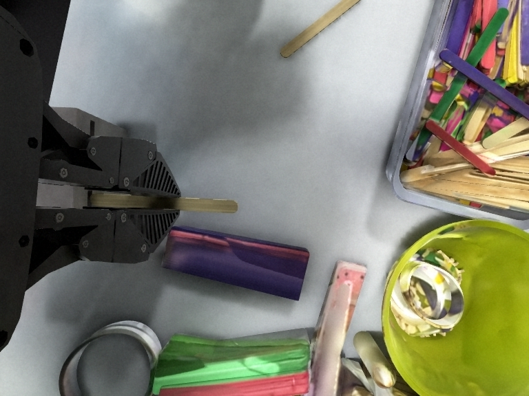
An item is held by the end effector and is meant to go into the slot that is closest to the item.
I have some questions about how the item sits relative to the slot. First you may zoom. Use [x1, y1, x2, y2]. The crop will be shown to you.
[50, 150, 150, 250]
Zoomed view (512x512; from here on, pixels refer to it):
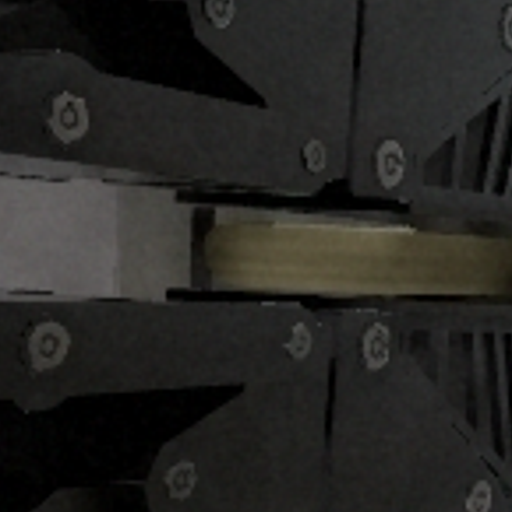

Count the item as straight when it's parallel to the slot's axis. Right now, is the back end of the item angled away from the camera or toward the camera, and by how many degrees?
Toward the camera, 2 degrees

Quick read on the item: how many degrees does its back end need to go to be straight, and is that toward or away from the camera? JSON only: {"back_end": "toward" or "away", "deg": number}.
{"back_end": "away", "deg": 2}

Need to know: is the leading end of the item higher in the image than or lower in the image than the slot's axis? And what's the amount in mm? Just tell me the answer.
0.1 mm higher

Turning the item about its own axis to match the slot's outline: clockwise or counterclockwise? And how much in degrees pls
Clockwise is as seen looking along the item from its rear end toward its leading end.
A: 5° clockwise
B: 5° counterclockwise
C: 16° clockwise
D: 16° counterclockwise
C

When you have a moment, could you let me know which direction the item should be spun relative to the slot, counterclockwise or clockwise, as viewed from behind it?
Clockwise

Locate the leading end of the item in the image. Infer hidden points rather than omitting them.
(208, 252)

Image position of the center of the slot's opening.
(202, 252)

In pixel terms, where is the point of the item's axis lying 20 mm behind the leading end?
(341, 259)

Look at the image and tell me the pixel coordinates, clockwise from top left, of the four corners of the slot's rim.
(192, 208), (215, 208), (211, 296), (189, 298)

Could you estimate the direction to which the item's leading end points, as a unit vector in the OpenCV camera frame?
[-1.00, -0.05, 0.07]

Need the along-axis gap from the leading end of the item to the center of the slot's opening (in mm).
1.0

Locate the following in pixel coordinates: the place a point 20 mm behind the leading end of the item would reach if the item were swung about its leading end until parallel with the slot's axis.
(344, 258)

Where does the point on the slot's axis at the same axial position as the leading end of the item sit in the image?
(208, 253)

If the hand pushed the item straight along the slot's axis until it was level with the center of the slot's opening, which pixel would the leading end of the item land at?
(201, 252)

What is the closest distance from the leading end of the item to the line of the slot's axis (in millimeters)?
0.2
